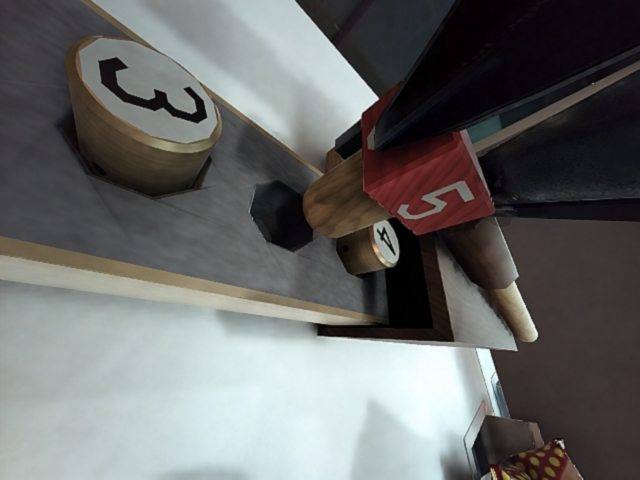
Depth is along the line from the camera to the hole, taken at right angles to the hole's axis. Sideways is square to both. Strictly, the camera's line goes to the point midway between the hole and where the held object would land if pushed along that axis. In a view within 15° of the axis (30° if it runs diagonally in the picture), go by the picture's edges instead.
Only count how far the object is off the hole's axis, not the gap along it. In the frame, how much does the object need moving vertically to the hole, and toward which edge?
7 mm, toward the top edge
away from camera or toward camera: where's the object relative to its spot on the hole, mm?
away from camera, 11 mm
